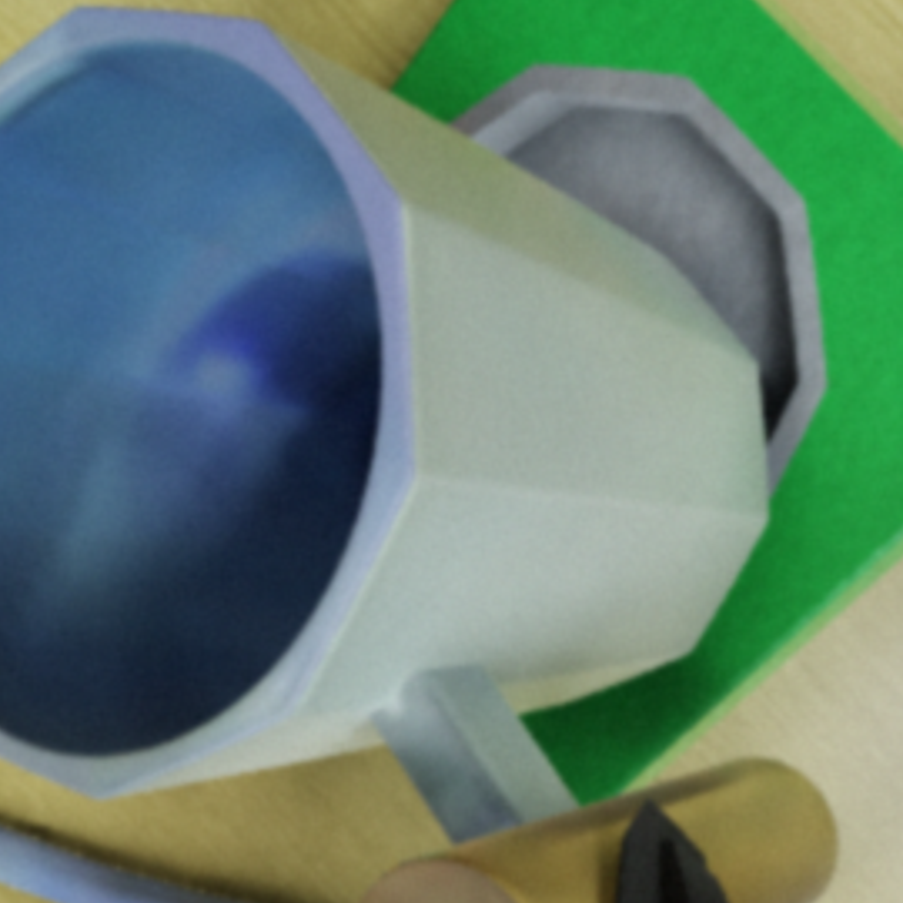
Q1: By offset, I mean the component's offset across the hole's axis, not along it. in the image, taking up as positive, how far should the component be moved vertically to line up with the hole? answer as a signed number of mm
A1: +22 mm
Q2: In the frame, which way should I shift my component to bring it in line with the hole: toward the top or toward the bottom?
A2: top
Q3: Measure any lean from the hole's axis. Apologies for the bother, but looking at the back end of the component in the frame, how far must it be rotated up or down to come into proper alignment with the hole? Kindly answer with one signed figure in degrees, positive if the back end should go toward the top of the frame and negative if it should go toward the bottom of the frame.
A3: -9°
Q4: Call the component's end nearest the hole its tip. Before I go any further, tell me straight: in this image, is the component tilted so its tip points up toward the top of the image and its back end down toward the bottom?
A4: No
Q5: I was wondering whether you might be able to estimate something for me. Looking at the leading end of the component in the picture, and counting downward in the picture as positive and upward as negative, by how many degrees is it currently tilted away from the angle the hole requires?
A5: +9°
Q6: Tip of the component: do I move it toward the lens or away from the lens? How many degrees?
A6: Toward the lens, 3°
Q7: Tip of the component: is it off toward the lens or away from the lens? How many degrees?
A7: Away from the lens, 3°
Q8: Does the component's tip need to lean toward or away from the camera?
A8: It needs to lean toward the camera.
